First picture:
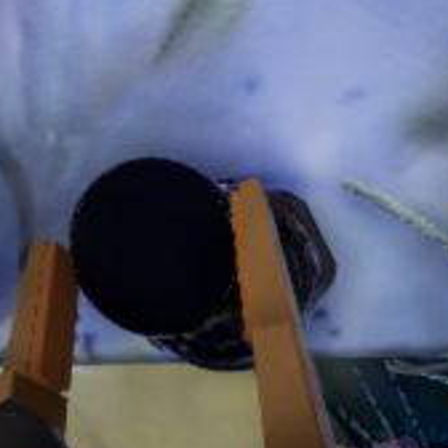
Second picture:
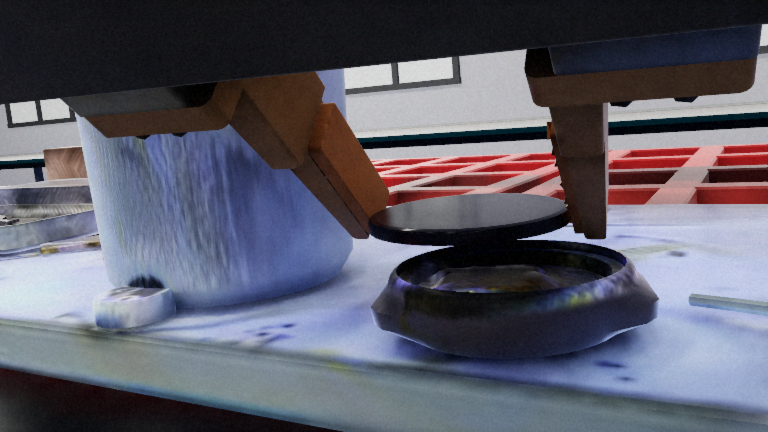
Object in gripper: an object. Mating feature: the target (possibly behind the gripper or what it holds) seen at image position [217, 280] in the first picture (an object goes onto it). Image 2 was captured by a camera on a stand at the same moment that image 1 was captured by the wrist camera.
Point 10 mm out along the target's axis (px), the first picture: (209,290)
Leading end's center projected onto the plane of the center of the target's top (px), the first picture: (163,243)
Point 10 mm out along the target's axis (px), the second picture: (505,223)
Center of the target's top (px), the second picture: (508,271)
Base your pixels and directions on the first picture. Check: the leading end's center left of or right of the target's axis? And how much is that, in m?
Left, 0.0145 m
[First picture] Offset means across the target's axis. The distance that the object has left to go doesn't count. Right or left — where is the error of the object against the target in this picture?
Left
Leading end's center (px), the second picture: (468,222)
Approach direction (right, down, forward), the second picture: [0.08, 0.99, 0.15]
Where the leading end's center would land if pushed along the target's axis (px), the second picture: (470,257)
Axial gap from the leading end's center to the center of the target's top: 0.0081 m
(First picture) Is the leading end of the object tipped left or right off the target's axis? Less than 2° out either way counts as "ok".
ok
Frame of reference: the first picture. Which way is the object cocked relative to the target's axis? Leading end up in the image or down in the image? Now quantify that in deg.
Up, 1°
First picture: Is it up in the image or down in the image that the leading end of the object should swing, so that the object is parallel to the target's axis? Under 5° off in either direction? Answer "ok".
ok
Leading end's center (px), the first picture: (153,248)
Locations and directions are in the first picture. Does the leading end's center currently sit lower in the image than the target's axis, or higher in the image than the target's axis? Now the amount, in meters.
Higher, 0.0087 m
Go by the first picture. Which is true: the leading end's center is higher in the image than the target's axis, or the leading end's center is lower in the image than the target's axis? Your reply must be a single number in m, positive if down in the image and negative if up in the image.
-0.0087
